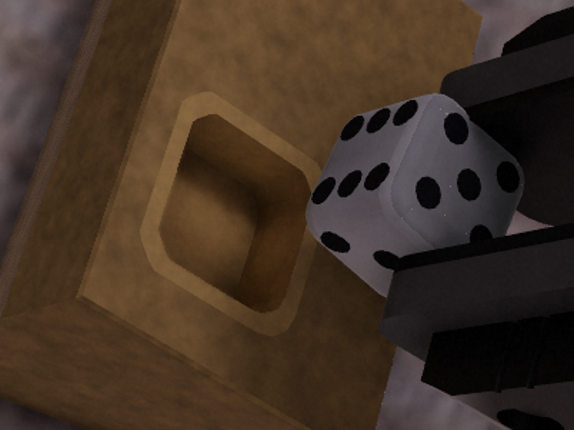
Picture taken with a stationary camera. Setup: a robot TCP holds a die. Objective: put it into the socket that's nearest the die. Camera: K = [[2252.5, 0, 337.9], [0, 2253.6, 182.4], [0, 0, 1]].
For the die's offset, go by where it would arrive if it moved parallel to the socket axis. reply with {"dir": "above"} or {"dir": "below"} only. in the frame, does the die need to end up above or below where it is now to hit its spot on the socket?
{"dir": "above"}

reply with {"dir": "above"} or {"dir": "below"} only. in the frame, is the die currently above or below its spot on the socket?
{"dir": "below"}

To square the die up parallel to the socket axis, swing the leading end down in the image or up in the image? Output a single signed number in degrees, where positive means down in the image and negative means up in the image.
1

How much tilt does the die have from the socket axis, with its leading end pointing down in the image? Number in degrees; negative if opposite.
-1

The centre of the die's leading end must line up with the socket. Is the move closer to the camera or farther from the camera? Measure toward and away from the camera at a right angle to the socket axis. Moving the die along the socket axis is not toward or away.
closer

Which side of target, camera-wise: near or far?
Far.

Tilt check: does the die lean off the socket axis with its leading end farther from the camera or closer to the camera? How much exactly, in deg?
1° farther

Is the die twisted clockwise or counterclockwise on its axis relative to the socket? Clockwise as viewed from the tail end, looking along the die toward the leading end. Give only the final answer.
clockwise

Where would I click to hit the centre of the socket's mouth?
(238,214)

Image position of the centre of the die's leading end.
(364,210)

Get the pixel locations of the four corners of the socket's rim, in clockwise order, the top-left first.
(199,102), (319,182), (277,325), (151,248)

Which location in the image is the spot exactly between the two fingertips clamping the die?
(522,235)

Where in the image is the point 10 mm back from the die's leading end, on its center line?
(431,194)

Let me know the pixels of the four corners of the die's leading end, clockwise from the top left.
(342,111), (436,196), (386,310), (288,226)

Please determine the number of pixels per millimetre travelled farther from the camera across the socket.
7.3

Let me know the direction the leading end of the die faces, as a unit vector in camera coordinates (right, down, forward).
[-0.65, 0.17, 0.74]

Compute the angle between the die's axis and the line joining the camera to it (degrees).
43

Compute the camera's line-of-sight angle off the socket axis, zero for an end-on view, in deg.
41

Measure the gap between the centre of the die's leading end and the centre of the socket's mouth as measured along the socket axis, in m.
0.0137

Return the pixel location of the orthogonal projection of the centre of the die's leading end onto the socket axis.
(324,189)

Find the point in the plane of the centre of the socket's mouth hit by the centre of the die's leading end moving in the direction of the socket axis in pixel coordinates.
(277,234)

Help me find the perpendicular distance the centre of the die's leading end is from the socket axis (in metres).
0.0055
